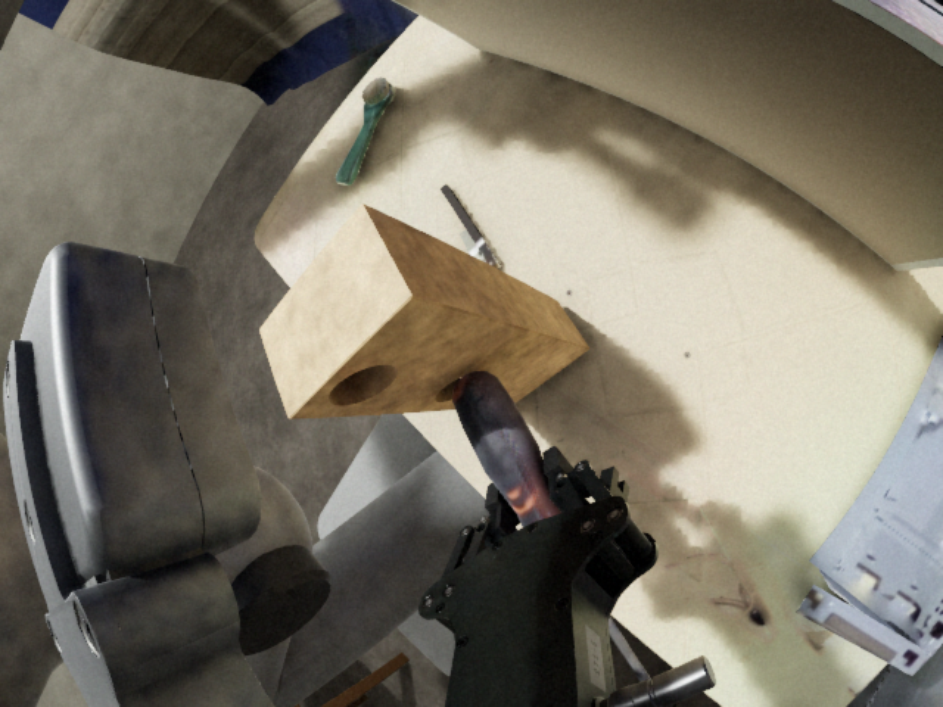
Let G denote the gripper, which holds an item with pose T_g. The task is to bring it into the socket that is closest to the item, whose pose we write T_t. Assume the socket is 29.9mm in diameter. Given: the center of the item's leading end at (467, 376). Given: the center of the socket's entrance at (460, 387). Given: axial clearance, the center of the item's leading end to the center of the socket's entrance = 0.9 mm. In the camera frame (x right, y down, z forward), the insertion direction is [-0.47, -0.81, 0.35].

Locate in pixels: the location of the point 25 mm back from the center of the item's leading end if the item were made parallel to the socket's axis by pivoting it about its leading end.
(491, 418)

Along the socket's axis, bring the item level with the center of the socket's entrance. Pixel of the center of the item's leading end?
(466, 374)

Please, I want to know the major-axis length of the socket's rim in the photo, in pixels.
56

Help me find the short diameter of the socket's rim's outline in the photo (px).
16

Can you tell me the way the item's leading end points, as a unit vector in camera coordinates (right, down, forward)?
[-0.46, -0.81, 0.36]

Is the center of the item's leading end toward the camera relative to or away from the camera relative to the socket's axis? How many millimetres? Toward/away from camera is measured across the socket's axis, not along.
Hard to tell from this view: probably between 21.0 mm toward and 9.0 mm toward. A closer look or another angle would help.

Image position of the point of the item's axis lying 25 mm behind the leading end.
(491, 418)

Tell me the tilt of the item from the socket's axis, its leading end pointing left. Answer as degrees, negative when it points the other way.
-0.6
